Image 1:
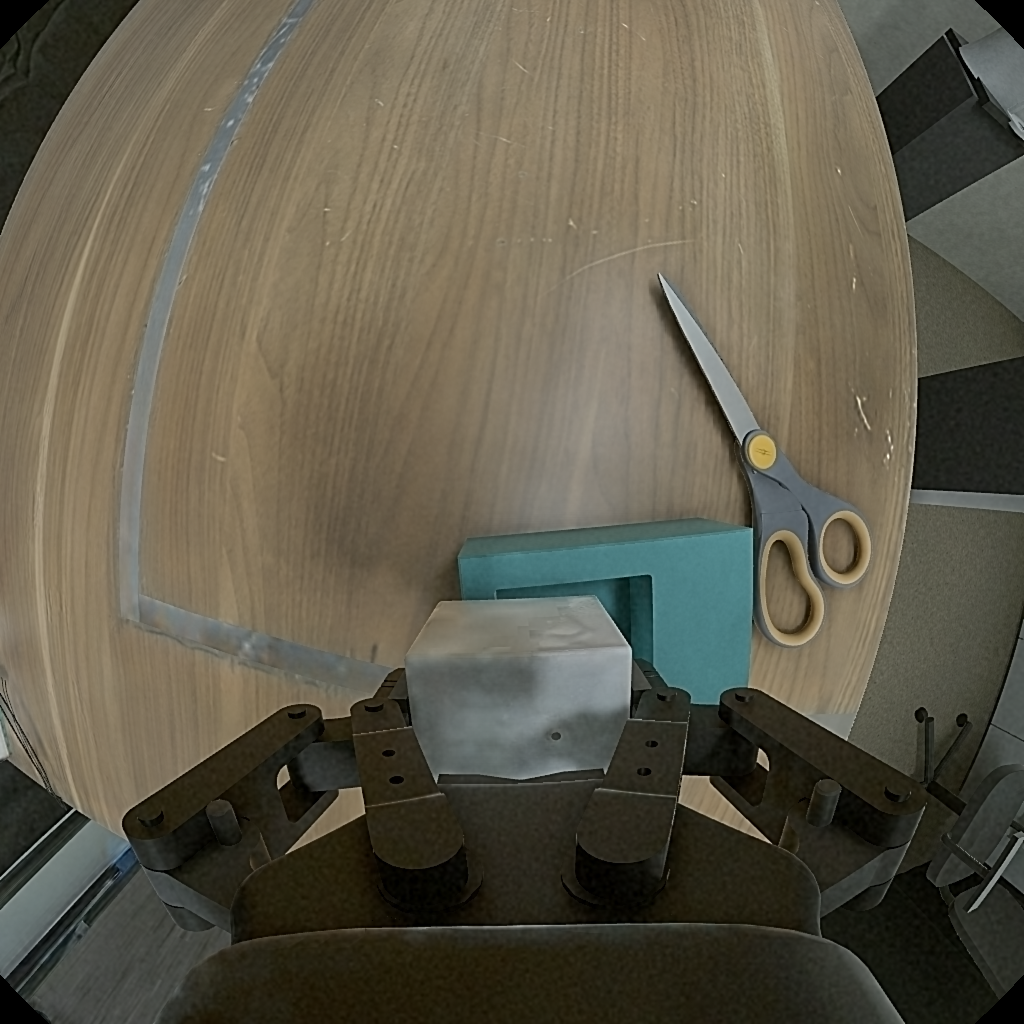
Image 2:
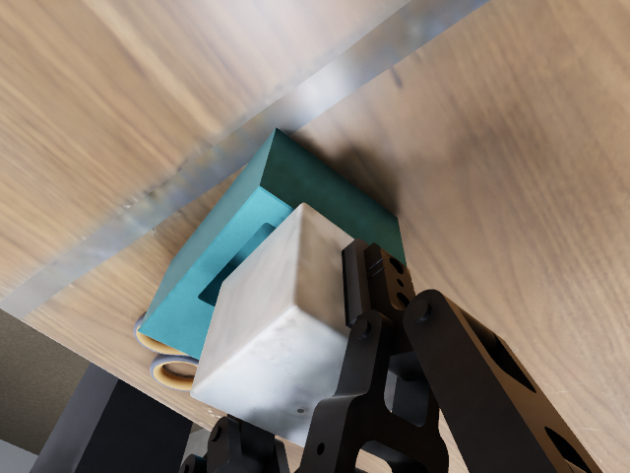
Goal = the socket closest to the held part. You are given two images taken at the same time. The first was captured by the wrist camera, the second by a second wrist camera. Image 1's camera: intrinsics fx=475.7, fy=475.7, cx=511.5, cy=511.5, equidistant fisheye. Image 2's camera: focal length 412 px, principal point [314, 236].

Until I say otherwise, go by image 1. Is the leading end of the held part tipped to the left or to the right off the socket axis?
Right
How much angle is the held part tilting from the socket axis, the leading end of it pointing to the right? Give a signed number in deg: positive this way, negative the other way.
+2
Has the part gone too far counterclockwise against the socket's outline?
No
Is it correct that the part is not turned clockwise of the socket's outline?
No
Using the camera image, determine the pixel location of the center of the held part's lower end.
[520, 671]
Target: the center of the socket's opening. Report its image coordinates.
[578, 657]
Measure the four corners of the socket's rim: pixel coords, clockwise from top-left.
[493, 589], [652, 573], [652, 713], [507, 731]
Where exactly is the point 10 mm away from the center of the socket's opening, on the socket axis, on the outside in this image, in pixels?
[583, 667]
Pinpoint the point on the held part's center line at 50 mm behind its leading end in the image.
[521, 745]
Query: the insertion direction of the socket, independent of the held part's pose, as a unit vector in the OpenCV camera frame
[-0.03, -0.07, 1.00]
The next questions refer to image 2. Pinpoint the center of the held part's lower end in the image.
[311, 278]
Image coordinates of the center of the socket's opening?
[282, 293]
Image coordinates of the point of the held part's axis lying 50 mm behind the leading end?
[307, 384]
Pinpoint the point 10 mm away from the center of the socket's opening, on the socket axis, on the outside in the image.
[279, 310]
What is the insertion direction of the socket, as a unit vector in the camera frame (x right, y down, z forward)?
[0.05, -0.61, 0.79]
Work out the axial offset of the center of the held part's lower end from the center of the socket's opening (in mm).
7.4 mm
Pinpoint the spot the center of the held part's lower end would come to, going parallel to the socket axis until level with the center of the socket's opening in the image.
[312, 266]
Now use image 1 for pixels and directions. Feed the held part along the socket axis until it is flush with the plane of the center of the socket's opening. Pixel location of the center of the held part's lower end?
[519, 663]
